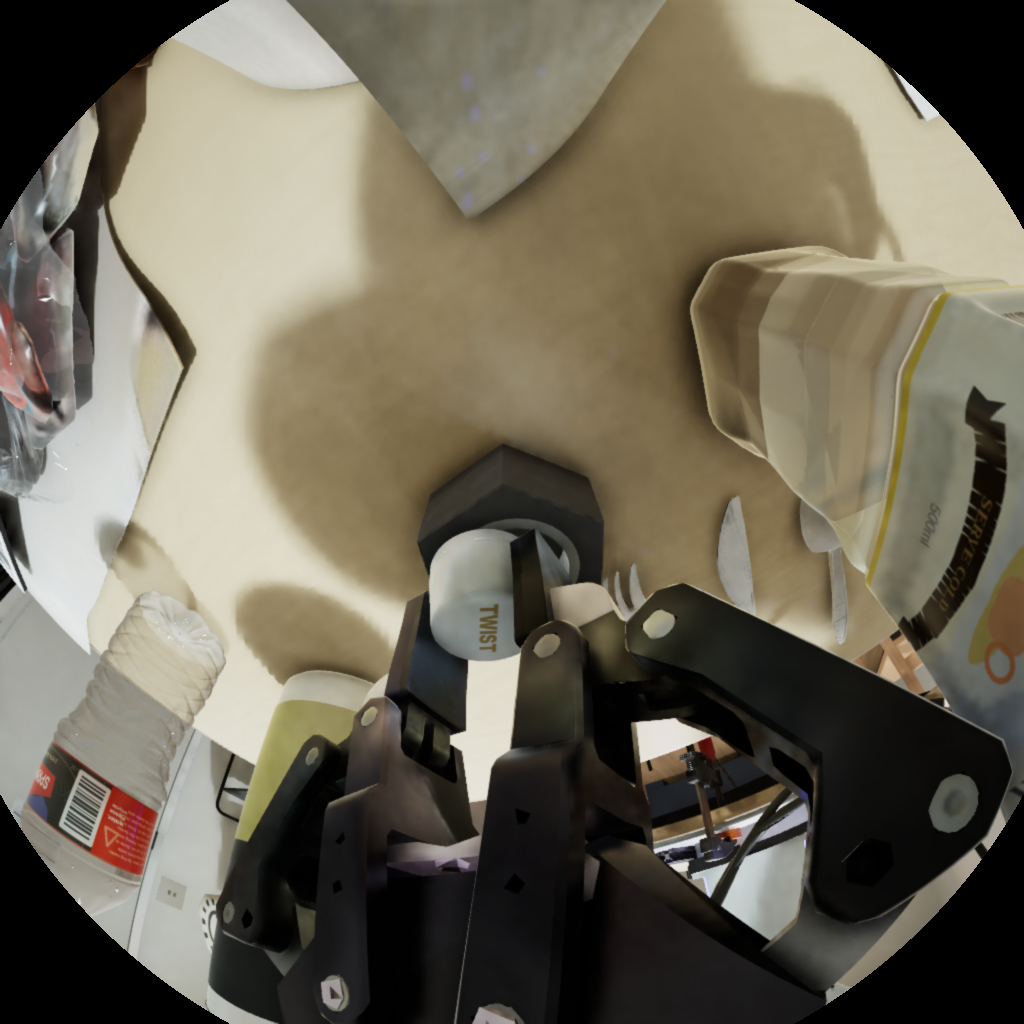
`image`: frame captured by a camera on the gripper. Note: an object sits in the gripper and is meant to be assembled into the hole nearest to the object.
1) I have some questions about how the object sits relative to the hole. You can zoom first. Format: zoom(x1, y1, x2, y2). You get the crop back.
zoom(330, 400, 630, 700)
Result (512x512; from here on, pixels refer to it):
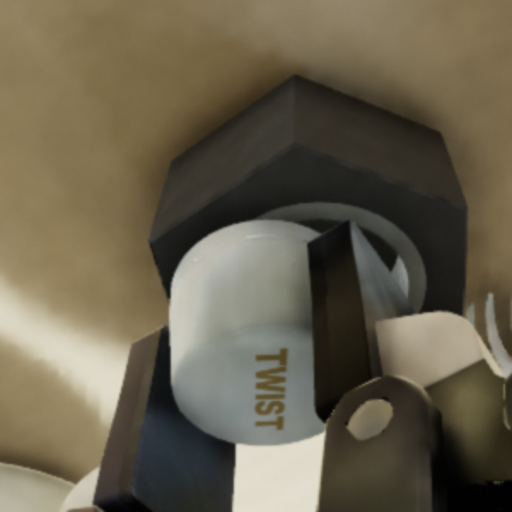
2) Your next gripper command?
Tilt the object's rear end 5° left, pivoting on its leading end. Shift the object 9.3 mm right and 1.9 mm away from the camera. Then push it straight in.
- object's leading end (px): (262,295)
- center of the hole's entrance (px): (316,296)
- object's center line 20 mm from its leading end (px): (269,385)
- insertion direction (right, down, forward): [-0.02, -0.55, 0.84]
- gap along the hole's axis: 2.0 mm
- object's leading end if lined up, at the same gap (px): (316,304)
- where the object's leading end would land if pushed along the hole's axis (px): (262,287)
